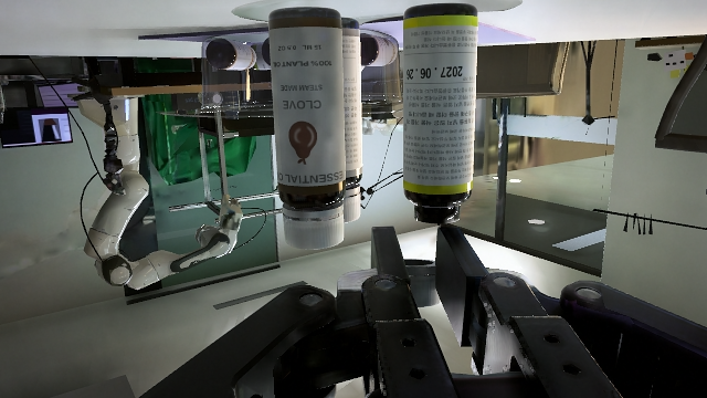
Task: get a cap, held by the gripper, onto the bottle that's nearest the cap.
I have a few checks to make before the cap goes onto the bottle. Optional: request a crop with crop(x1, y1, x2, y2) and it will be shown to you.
crop(340, 170, 500, 330)
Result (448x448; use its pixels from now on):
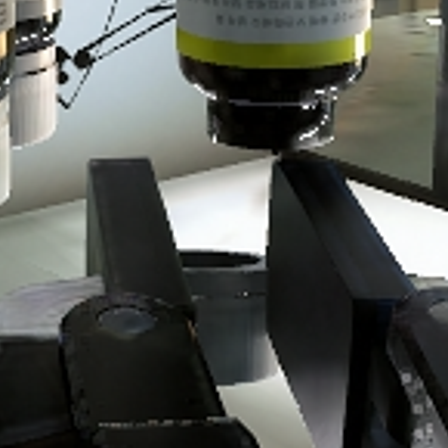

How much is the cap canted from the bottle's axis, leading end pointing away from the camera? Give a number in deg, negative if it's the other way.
13

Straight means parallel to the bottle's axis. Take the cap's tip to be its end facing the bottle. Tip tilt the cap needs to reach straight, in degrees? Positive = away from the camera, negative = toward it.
-13°

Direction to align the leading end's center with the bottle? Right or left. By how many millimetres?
9 mm right

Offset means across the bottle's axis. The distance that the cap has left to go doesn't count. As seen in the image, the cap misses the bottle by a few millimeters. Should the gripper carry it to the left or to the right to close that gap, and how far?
To the right, 9 mm

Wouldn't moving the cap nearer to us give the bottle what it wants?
No
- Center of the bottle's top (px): (270, 132)
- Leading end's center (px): (196, 258)
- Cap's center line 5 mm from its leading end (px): (196, 299)
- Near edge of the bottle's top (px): (271, 151)
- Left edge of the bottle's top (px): (205, 131)
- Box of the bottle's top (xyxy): [207, 115, 335, 151]
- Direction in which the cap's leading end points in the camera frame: [0.00, -1.00, -0.01]
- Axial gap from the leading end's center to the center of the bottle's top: 15 mm
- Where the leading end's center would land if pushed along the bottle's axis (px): (196, 144)
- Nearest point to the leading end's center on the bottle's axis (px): (268, 245)
